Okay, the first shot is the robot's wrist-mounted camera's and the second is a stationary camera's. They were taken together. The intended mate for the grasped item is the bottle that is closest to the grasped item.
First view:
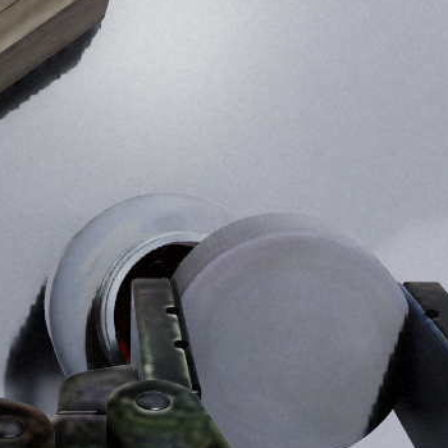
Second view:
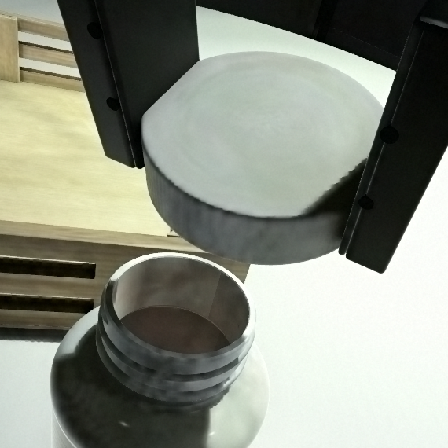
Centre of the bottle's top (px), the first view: [188, 317]
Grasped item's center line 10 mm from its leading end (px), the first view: [289, 349]
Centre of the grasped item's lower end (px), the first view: [277, 325]
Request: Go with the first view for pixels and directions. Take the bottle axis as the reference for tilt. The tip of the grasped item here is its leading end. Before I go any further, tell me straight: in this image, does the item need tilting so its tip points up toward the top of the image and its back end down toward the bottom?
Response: No
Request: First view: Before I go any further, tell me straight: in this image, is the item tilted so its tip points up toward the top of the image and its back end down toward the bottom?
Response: Yes
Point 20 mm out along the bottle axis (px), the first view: [206, 321]
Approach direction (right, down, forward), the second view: [-0.24, 0.75, 0.62]
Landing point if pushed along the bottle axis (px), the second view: [217, 317]
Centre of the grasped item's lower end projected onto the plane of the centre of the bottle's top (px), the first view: [231, 316]
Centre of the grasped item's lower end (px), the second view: [262, 172]
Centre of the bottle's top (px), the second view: [183, 299]
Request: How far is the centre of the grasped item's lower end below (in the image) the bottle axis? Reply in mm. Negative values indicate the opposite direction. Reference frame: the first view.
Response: -0.2
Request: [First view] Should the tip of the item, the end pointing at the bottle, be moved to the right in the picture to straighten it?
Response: No
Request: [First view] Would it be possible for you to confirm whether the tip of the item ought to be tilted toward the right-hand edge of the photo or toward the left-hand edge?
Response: It ought to be tilted toward the left-hand edge.
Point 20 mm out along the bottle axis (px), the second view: [200, 227]
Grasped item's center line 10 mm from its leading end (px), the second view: [268, 125]
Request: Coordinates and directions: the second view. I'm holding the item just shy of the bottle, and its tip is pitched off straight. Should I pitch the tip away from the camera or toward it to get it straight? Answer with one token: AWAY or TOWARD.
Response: TOWARD
